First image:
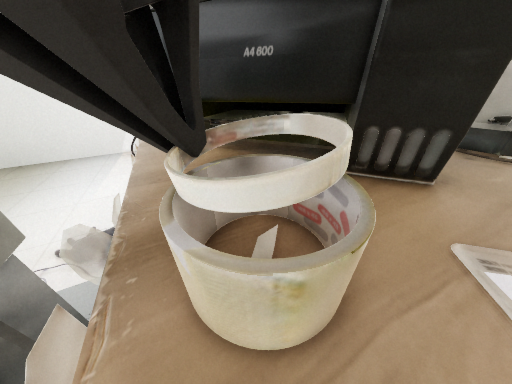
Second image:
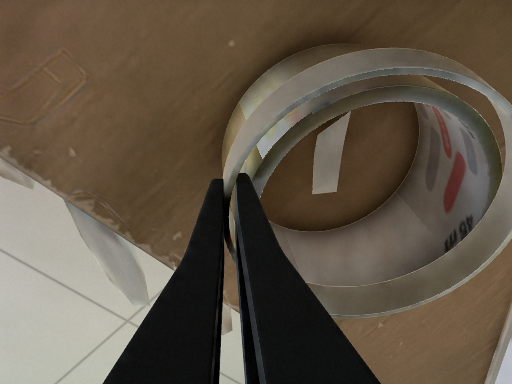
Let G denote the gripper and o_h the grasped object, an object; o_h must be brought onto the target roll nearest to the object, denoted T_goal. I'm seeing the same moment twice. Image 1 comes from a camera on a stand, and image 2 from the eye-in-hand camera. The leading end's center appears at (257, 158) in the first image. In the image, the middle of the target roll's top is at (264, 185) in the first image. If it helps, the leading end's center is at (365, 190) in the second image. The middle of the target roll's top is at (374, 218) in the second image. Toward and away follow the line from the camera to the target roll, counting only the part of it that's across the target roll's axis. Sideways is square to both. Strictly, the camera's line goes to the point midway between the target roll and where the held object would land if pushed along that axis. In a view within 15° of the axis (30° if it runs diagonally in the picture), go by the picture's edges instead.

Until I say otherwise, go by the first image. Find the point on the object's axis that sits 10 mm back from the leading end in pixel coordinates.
(254, 140)

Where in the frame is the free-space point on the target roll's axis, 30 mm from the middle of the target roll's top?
(265, 116)

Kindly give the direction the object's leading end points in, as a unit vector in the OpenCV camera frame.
[0.15, 0.82, 0.55]

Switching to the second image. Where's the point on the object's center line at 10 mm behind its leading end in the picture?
(374, 211)

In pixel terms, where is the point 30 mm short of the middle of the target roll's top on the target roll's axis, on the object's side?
(416, 278)

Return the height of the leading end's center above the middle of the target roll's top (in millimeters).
7 mm

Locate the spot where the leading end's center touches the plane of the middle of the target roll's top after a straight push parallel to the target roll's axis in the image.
(357, 179)

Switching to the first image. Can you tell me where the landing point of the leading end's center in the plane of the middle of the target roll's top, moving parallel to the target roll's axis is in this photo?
(257, 170)

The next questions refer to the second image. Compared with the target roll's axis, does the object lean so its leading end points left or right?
Right

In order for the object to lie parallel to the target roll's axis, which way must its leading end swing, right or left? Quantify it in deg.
Left, 8.3 degrees

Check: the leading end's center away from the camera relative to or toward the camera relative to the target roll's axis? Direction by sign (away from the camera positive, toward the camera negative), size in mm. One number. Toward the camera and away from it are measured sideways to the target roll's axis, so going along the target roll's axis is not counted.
-17

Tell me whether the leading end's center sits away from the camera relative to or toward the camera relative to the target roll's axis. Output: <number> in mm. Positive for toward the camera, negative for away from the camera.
17

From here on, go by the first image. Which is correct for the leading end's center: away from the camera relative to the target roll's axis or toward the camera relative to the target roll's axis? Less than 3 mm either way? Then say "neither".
Away

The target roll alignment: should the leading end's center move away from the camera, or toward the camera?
Toward
